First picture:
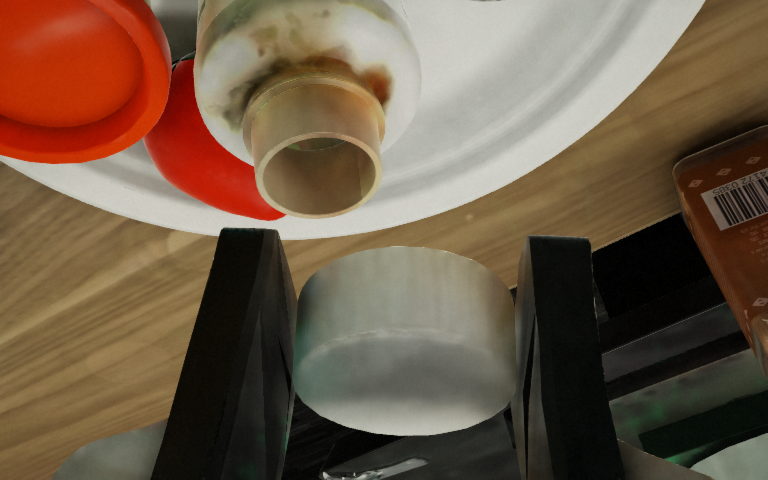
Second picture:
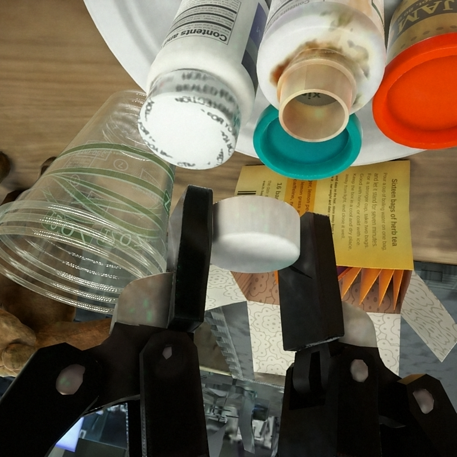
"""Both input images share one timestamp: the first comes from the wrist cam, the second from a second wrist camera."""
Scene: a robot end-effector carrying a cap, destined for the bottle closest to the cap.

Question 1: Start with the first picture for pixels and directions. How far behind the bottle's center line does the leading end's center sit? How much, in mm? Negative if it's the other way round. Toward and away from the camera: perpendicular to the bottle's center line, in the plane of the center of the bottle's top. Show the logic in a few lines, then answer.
The first picture: leading end at [405, 309], bottle at [320, 179]
The second picture: leading end at [251, 219], bottle at [313, 117]
Let g be the gap along the axis, d the offset away from the first picture's camera, and s the offset to the right in the first picture
s ≈ 9.3 mm
In the first picture it looks 17.6 mm out along the axis: 0.73 g + 0.68 d - 0.04 s = 17.6
In the second picture it looks 29.0 mm out along the axis: 0.67 g - 0.67 d - 0.31 s = 29.0
Solving: g = 35.7 mm, d = -11.9 mm
Answer: -11.9
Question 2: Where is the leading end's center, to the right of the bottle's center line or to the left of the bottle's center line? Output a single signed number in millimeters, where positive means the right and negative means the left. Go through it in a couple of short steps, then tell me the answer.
Leading end at [405, 309], bottle at [320, 179]
Gap along the axis ≈ 35.7 mm
Pushed straight on, it lands at [368, 119]
Its miss has a component of 57.4 px to the right
Scale that way ≈ 6.14 px/mm
Offset = 57.4 / 6.14 = 9.3 mm
Answer: 9.3
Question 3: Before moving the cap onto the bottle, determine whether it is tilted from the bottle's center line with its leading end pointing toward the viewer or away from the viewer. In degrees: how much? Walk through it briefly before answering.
If it were straight, the cap would be seen about 58° from end-on
It's seen about 57° from end-on
Its back end leans 58 - 57 = 1° toward the viewer, so its leading end points away from the viewer
Answer: away, 1°
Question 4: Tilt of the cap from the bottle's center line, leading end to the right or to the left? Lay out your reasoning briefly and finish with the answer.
Leading end at [405, 309]
10 mm back along its center line: [404, 380]
If it were straight, that would be at [419, 380]
The difference has a component of 15.0 px to the left
At about 8.43 px/mm, that's 15.0 / 8.43 = 1.8 mm
Its back end leans asin(1.8 / 10) = 10° that way, so its leading end points to the right
Answer: right
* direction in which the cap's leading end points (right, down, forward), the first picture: [0.04, -0.78, 0.62]
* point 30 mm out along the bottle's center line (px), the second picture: [302, 194]
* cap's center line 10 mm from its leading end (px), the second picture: [250, 251]
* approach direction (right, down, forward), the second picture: [0.20, -0.83, 0.51]
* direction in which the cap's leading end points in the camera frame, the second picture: [0.04, -0.89, 0.46]
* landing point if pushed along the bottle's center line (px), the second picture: [269, 130]
